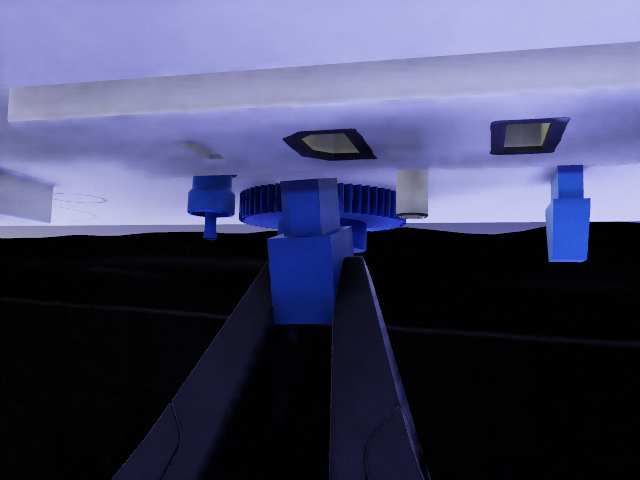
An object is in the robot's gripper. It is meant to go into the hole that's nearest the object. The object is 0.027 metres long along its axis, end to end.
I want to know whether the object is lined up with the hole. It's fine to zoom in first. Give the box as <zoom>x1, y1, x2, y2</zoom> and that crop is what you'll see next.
<zoom>170, 20, 480, 330</zoom>
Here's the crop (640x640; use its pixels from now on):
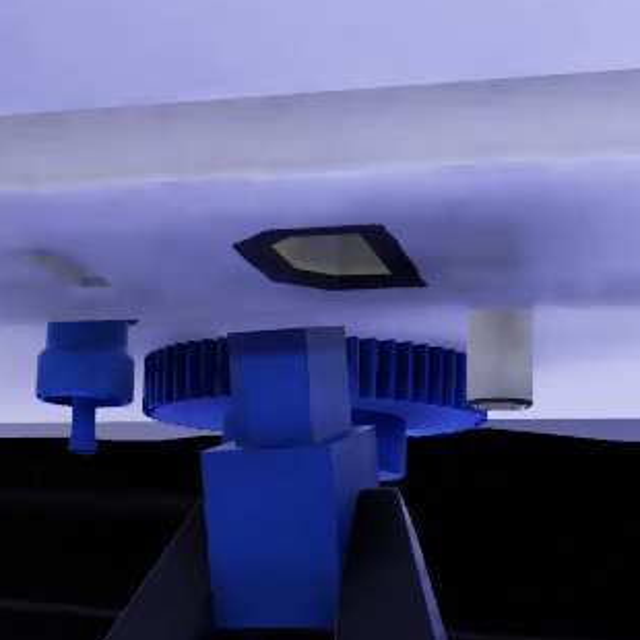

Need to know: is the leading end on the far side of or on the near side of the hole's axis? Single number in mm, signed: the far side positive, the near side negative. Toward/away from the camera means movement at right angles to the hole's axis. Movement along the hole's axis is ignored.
0.0

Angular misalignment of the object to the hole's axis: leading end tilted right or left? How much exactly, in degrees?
left, 6 degrees

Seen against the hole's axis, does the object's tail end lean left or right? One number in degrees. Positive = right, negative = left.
6

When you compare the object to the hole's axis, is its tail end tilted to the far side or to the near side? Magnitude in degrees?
far side, 11 degrees

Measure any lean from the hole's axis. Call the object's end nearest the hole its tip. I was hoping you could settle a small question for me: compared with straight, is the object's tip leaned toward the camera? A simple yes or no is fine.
Yes
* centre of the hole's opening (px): (329, 261)
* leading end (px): (286, 329)
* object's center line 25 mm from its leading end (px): (304, 586)
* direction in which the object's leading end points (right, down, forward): [-0.07, -0.99, -0.09]
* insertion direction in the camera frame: [0.03, -0.99, 0.10]
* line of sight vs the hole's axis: 76 degrees
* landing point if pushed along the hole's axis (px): (287, 260)
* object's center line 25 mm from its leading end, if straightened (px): (278, 592)
